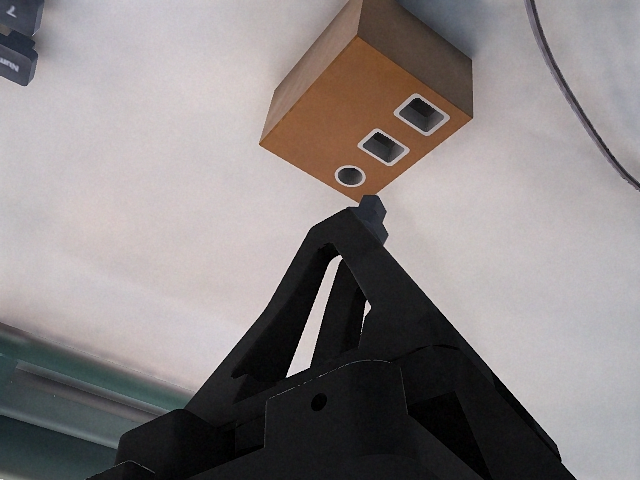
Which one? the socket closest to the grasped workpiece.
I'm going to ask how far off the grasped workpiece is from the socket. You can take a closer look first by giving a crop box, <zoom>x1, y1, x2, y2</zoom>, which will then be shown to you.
<zoom>280, 70, 450, 240</zoom>
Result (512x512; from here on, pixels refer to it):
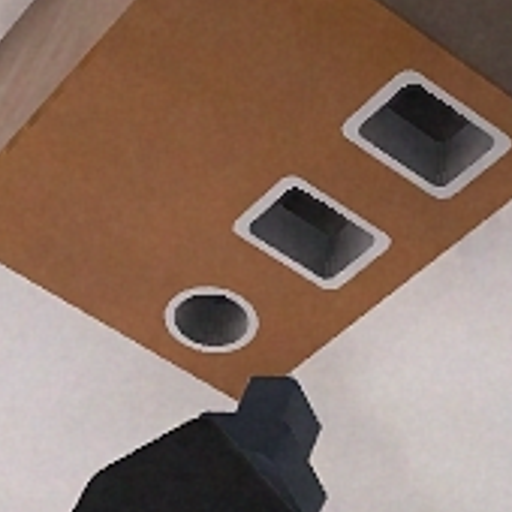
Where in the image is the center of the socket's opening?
(311, 234)
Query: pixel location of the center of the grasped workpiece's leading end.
(285, 403)
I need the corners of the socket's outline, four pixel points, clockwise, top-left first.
(243, 229), (294, 184), (380, 239), (327, 282)
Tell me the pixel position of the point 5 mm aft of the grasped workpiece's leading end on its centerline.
(270, 441)
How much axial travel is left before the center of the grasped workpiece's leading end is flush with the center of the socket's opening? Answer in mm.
20 mm
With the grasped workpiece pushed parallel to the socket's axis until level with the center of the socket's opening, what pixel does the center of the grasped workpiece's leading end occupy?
(301, 264)
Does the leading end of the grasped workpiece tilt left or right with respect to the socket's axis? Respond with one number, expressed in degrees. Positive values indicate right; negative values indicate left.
13.3
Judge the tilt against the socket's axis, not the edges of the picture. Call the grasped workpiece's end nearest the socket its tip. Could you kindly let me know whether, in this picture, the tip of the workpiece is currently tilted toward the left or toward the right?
The tip is tilted toward the right.
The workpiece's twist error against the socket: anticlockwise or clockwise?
The twist error is clockwise.
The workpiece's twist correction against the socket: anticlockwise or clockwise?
The twist correction is anticlockwise.
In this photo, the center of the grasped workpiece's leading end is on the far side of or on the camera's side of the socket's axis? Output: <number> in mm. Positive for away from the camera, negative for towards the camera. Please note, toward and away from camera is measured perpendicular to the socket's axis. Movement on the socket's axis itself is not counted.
4
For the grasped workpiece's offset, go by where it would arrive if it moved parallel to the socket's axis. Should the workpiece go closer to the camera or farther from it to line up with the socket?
Closer
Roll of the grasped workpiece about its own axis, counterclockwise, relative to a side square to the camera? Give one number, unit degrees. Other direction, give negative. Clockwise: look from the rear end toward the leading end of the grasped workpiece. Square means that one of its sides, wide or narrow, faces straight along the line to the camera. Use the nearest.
34.3
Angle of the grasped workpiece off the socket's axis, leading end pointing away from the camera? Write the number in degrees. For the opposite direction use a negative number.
-6.4
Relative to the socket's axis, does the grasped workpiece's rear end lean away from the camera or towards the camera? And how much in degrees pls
6.4° away
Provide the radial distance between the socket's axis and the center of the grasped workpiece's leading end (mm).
5
